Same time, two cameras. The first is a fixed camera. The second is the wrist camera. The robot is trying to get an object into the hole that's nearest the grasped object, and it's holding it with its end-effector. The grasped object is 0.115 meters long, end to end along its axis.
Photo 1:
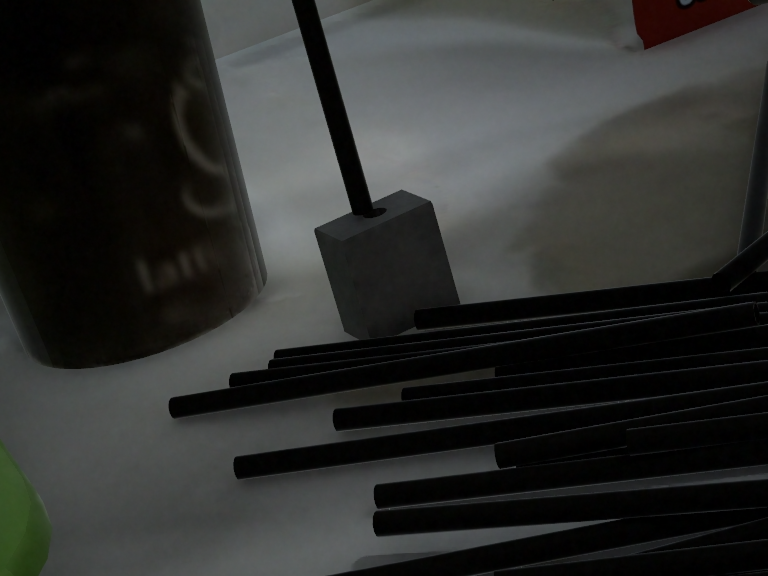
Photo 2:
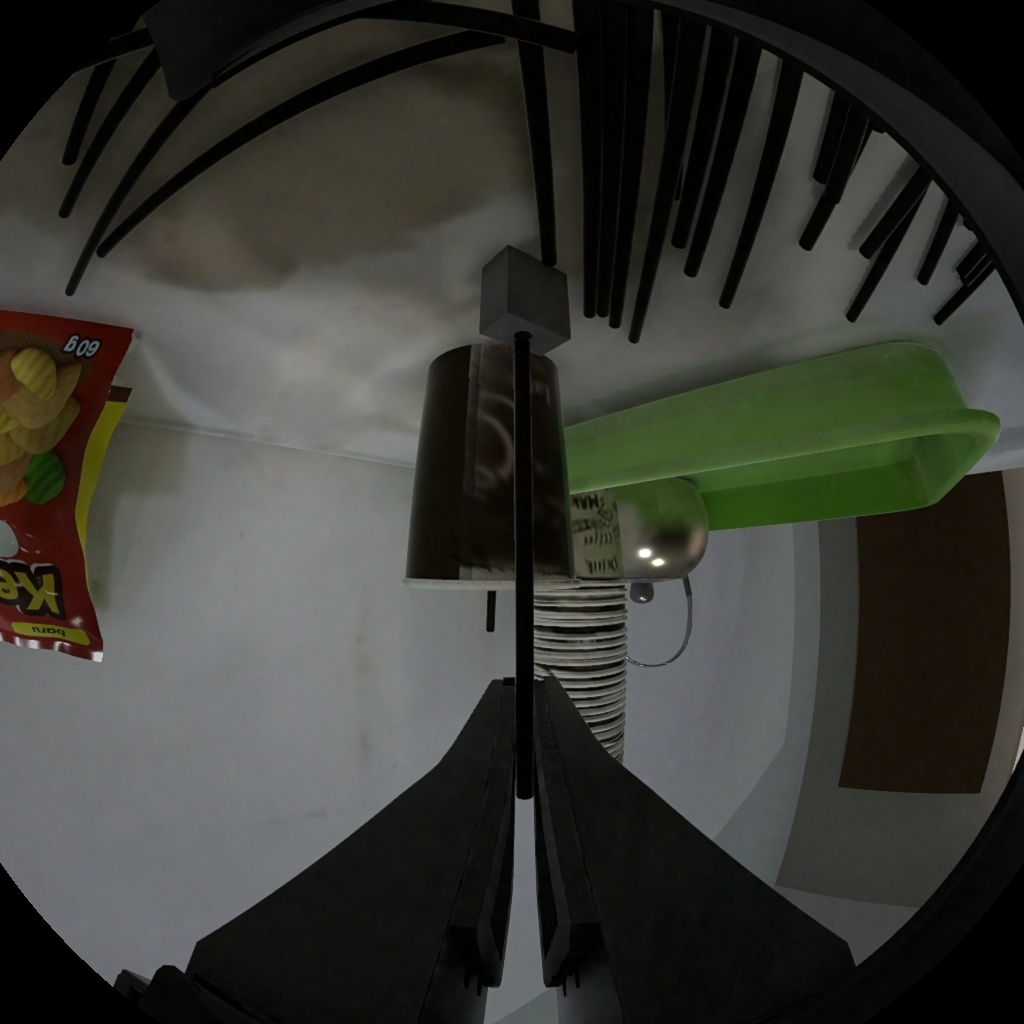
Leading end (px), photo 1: [363, 210]
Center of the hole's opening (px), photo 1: [374, 213]
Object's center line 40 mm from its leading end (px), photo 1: [309, 20]
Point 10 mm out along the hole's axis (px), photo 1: [361, 166]
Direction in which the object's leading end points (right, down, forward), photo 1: [0.25, 0.89, 0.38]
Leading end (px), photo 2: [521, 342]
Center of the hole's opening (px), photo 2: [522, 335]
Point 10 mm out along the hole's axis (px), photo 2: [523, 369]
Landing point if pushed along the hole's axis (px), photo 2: [521, 340]
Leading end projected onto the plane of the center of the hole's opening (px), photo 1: [363, 213]
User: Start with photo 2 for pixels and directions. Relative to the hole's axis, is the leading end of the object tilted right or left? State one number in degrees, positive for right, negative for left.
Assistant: -0.5
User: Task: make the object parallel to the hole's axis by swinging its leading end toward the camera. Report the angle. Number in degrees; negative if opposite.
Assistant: +0.7
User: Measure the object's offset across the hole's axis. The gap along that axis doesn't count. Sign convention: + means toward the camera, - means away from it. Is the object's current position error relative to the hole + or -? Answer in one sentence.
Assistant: The error is -.
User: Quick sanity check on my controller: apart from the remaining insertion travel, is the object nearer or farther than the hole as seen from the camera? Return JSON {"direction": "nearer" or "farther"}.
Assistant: {"direction": "farther"}
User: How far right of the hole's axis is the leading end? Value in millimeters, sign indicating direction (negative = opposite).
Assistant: -0.3
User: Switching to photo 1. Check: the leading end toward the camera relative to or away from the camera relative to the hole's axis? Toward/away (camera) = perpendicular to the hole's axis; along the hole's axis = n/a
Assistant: Away
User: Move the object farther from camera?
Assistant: No
